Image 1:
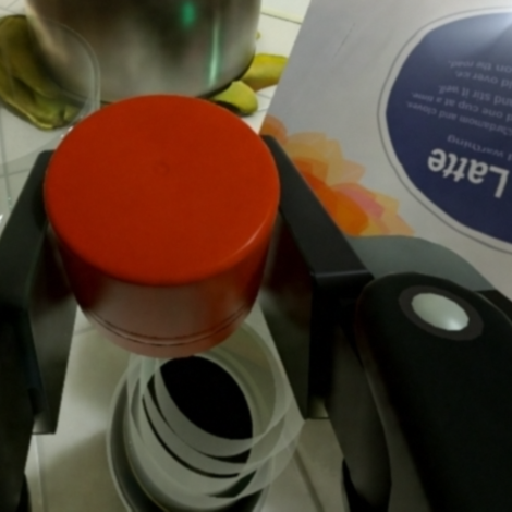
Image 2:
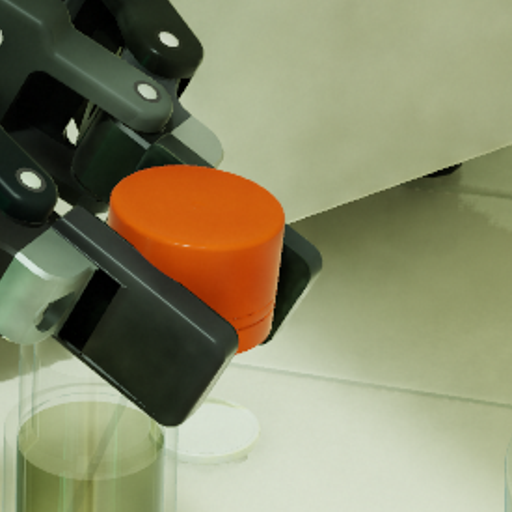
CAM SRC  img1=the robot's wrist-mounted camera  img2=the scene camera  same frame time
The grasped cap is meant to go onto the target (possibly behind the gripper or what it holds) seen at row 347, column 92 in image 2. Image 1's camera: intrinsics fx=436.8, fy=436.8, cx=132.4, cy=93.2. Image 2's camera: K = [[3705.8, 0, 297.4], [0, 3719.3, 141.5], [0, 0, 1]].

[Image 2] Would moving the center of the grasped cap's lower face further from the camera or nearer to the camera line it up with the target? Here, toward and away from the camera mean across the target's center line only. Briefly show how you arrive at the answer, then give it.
Image 2: bottom at (183, 315), target at (92, 347)
Image 1: bottom at (163, 254), target at (225, 354)
Let g be the gap along the axis, d the offset away from image 2's camera, and s the offset to the right in image 2
s ≈ 16.1 mm
In image 2 it looks 5.9 mm out along the axis: 0.86 g + 0.51 d - 0.01 s = 5.9
In image 1 it looks 7.4 mm out along the axis: 0.29 g - 0.85 d + 0.44 s = 7.4
Solving: g = 6.0 mm, d = 1.7 mm
Answer: nearer

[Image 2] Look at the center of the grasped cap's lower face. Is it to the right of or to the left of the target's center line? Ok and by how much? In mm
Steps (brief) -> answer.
Bottom at (183, 315), target at (92, 347)
Gap along the axis ≈ 6.0 mm
Pushed straight on, it lands at (182, 344)
Its miss has a component of 89.9 px to the right
Scale that way ≈ 5.58 px/mm
Offset = 89.9 / 5.58 = 16.1 mm
Answer: 16.1 mm right

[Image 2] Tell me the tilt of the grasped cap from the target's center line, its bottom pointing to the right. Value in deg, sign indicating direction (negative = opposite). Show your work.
Bottom at (183, 315)
20 mm back along its center line: (196, 216)
If it were straight, that would be at (186, 217)
The difference has a component of 9.9 px to the right
At about 5.67 px/mm, that's 9.9 / 5.67 = 1.7 mm
Its upper end leans asin(1.7 / 20) = 5° that way, so its bottom points to the left
Answer: -5
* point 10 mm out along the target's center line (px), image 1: (235, 334)
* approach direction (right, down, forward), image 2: [-0.04, 0.88, 0.47]
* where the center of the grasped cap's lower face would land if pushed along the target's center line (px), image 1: (162, 269)
